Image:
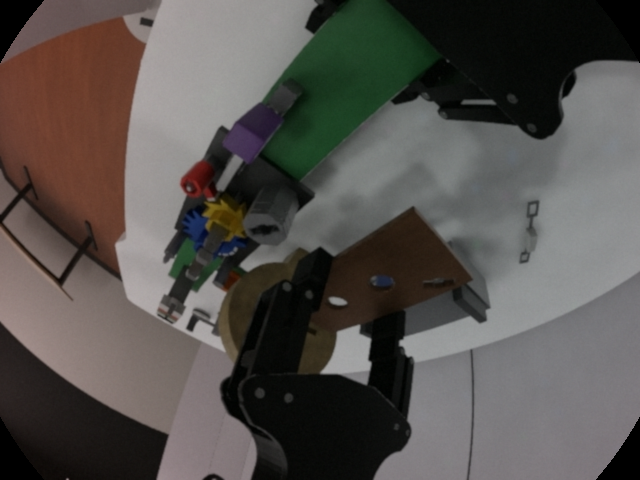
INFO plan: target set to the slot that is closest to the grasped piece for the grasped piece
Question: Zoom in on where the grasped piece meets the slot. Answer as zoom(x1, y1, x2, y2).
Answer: zoom(200, 150, 500, 450)
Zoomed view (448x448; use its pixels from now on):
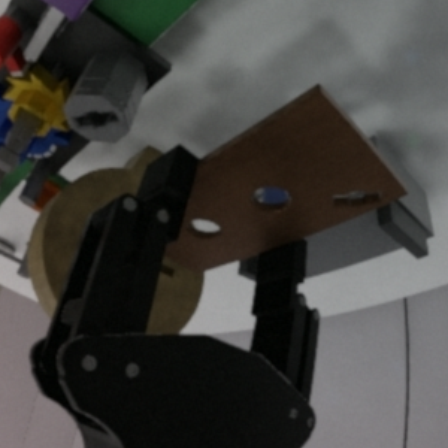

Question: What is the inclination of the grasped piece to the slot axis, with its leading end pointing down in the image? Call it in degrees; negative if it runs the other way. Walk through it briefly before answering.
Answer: Leading end at (154, 246)
50 mm back along its center line: (236, 211)
If it were straight, that would be at (235, 215)
The difference has a component of 2.8 px up in the image
At about 2.8 px/mm, that's 2.8 / 2.8 = 1.0 mm
Its rear end leans asin(1.0 / 50) = 1° that way, so its leading end points down in the image
Answer: 1

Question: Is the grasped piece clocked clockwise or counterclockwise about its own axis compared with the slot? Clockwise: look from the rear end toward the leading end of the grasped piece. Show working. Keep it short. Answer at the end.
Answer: Across its leading end, its midline runs from (107, 218) to (197, 270)
Matched to the slot, that would run from (105, 221) to (198, 267)
So it's rolled about 4° clockwise
Answer: clockwise

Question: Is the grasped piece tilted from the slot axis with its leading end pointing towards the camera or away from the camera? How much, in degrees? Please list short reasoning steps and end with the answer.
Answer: If it were straight, the grasped piece would be seen about 37° from end-on
It's seen about 39° from end-on
Its rear end leans 39 - 37 = 2° away from the camera, so its leading end points towards the camera
Answer: 2° towards

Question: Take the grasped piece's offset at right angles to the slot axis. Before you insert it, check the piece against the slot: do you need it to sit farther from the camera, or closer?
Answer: Farther
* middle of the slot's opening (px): (134, 255)
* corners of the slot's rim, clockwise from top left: (91, 228), (174, 269), (172, 277), (88, 238)
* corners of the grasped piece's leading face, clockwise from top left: (108, 214), (198, 267), (196, 274), (105, 221)
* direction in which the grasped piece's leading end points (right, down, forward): [-0.62, 0.45, 0.64]
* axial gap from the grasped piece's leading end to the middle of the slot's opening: 29.4 mm
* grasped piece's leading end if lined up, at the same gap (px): (167, 243)
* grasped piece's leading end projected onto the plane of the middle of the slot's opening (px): (122, 258)
